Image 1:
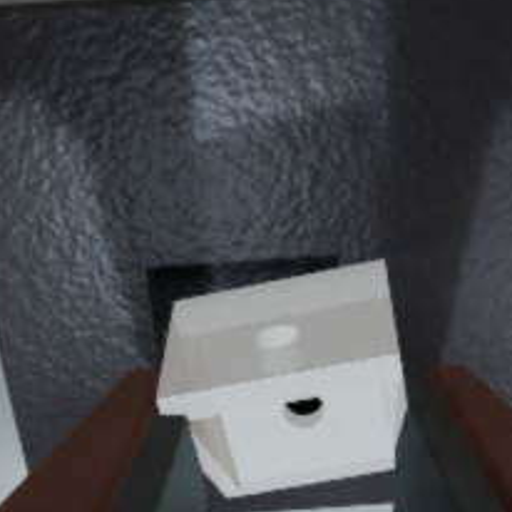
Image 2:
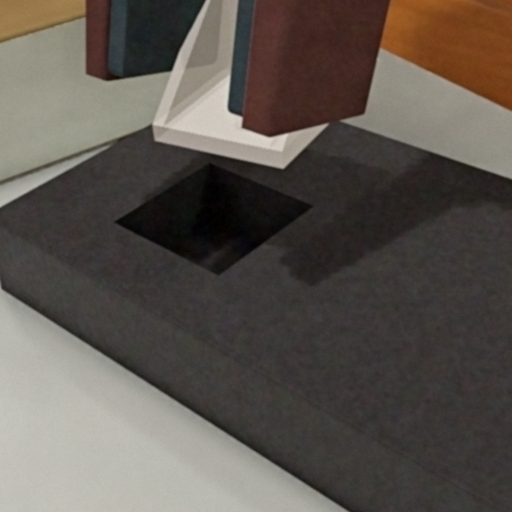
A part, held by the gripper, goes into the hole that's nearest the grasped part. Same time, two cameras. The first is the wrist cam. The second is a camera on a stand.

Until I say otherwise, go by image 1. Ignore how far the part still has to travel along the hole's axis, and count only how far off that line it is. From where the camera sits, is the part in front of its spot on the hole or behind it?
in front

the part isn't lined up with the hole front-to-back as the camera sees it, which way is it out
forward, toward the camera

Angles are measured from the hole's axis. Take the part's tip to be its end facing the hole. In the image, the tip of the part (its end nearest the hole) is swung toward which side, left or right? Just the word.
right

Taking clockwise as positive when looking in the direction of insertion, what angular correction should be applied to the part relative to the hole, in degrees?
9°

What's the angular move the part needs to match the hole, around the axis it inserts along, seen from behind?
9 degrees clockwise

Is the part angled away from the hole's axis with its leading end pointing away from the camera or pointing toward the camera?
Toward
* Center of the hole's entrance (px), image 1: (249, 356)
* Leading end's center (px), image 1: (299, 380)
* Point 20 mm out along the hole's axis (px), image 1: (254, 438)
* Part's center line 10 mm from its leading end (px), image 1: (300, 430)
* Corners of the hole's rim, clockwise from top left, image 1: (145, 267), (338, 254), (342, 435), (170, 447)
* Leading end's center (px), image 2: (256, 118)
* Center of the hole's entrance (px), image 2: (213, 214)
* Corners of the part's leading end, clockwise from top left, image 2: (154, 140), (233, 77), (355, 97), (283, 168)
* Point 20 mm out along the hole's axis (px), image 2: (208, 99)
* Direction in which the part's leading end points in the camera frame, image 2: [0.14, 0.84, 0.52]
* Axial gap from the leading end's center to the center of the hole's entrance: 16.6 mm
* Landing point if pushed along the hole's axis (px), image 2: (257, 212)
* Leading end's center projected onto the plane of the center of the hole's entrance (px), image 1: (291, 316)
